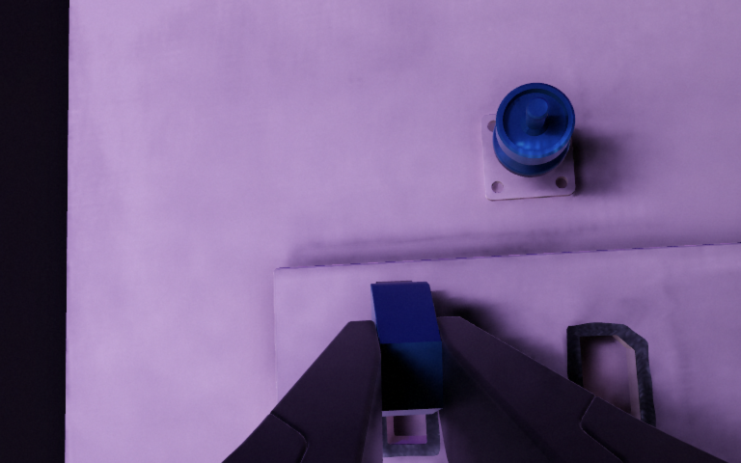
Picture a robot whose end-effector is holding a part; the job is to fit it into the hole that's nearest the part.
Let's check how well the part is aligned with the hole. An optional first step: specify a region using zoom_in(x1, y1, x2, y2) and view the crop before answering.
zoom_in(180, 103, 540, 463)
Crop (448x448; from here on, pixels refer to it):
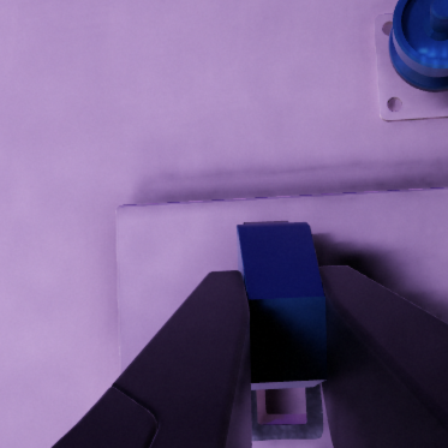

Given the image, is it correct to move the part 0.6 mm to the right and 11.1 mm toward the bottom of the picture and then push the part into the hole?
Not yet. Swing the part's tail end 13° to the left and 12° toward the top of the picture, pivoting on its leading end. Then make that move, and slide it straight in.

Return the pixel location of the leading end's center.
(267, 285)

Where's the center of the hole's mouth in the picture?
(279, 358)

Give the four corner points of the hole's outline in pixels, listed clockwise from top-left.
(251, 294), (300, 292), (307, 425), (256, 425)

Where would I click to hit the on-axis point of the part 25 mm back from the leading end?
(287, 338)

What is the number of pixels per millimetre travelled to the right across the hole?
6.6

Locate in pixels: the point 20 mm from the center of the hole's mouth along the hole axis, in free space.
(259, 377)

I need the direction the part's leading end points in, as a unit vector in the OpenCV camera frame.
[-0.05, -0.10, 0.99]

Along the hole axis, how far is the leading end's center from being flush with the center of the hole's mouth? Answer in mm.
Hard to tell from nearly end-on: probably 4 to 18 mm. A look from the side would help.

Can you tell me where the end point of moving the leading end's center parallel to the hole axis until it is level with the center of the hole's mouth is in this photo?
(274, 283)
